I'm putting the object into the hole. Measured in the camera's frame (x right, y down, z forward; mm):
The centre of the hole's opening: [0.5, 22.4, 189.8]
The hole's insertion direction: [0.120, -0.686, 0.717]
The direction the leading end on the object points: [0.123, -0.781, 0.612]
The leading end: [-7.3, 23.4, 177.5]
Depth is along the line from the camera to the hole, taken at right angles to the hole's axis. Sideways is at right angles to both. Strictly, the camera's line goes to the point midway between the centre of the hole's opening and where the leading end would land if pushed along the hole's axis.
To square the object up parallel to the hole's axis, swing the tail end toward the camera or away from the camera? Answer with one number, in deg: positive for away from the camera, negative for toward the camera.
-8.1
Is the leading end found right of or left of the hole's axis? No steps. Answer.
Left
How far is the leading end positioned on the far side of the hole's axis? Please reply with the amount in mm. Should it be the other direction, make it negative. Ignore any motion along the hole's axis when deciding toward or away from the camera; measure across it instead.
-7
